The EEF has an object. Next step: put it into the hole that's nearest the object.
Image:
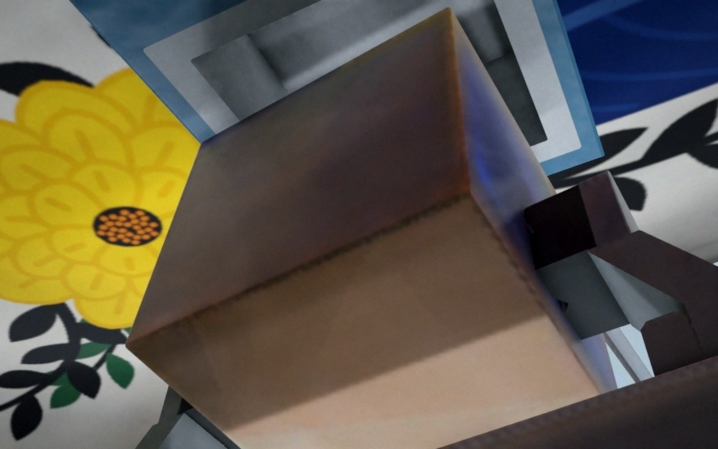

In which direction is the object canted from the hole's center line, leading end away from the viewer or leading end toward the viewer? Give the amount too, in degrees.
13° away

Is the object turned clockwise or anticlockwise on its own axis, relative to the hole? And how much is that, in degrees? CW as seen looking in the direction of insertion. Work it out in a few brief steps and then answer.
Across its leading end, its midline runs from (281, 235) to (517, 124)
Matched to the hole, that would run from (273, 225) to (524, 137)
So it's rolled about 7° anticlockwise
Final answer: 7° anticlockwise

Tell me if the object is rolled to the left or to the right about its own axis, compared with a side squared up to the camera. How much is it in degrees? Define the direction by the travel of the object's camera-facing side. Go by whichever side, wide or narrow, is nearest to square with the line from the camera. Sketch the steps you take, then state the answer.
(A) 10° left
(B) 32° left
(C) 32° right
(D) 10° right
Across its leading end, its midline runs from (281, 235) to (517, 124)
Square to the camera, that would run from (256, 180) to (529, 186)
So it's rolled about 32° to the left
Final answer: B

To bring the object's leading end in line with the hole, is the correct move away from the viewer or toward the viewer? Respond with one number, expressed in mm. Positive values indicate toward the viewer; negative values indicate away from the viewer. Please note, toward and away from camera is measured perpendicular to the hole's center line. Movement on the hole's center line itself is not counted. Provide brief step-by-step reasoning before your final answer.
Leading end at (392, 183), hole at (383, 103)
Gap along the axis ≈ 15.7 mm
Pushed straight in, it lands at (384, 132)
Its miss has a component of 29.4 px away from the viewer
Scale that way ≈ 3.26 px/mm
Offset = 29.4 / 3.26 = 9.0 mm
Final answer: 9.0

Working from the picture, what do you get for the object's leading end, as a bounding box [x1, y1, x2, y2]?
[200, 4, 574, 315]

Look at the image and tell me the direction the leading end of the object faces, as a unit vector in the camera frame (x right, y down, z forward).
[0.05, -0.63, 0.78]

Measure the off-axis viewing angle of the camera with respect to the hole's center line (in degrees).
43

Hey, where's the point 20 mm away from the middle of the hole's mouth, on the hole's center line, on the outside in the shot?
(393, 170)

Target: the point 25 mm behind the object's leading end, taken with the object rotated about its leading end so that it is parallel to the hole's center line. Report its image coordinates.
(406, 278)
